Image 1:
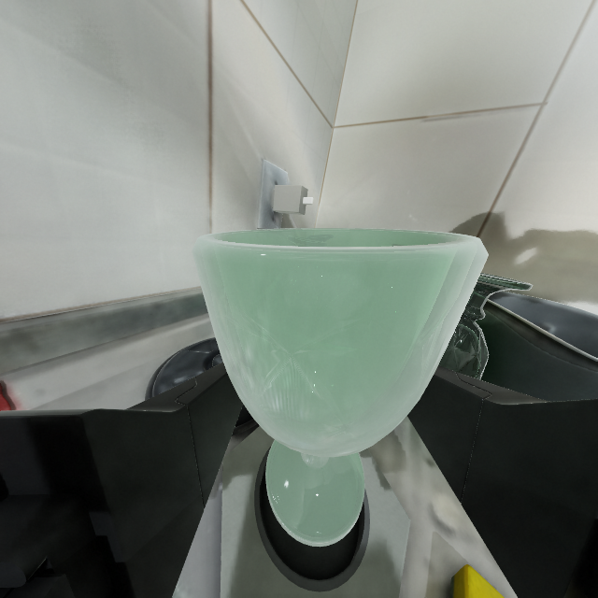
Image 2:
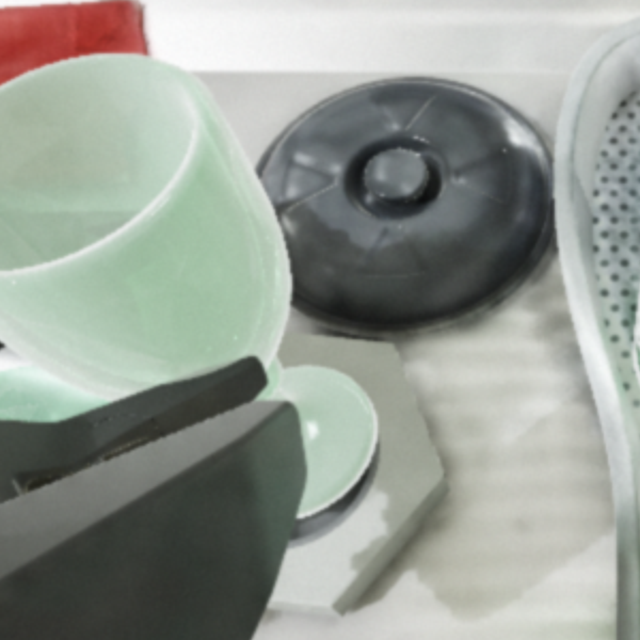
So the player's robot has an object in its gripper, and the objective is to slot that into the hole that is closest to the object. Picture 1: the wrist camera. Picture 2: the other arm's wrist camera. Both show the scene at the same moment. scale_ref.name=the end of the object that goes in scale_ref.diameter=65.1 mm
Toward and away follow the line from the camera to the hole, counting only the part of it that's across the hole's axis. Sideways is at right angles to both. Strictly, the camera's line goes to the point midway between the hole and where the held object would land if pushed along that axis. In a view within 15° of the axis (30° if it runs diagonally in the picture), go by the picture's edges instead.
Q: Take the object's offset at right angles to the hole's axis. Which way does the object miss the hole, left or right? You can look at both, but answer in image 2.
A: right
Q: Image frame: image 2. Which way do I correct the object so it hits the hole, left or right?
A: left
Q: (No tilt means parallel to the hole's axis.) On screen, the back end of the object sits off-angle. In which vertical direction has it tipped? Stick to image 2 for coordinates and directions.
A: Up
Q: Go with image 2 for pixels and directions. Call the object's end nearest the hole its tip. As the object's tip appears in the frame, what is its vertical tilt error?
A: Tip tilted down
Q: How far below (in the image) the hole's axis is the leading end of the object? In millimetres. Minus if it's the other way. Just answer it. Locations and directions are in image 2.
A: -3
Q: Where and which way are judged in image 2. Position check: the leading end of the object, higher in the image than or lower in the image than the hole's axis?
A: higher
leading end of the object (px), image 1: (314, 468)
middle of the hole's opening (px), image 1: (312, 486)
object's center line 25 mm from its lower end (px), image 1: (315, 447)
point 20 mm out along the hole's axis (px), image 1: (318, 469)
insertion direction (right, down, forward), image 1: [-0.17, 0.92, 0.36]
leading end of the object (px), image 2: (295, 444)
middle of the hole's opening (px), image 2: (283, 457)
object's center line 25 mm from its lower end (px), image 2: (267, 411)
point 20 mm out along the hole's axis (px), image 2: (267, 438)
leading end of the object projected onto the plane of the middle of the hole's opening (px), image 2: (300, 450)
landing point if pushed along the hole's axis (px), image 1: (312, 473)
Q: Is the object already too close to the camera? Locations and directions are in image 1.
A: No
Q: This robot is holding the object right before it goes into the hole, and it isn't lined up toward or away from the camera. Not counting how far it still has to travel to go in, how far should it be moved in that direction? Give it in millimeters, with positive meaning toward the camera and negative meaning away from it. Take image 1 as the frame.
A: +6 mm
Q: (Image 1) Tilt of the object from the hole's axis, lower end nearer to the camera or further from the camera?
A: further
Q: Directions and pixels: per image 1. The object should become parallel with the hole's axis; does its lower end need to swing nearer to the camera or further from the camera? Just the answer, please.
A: nearer
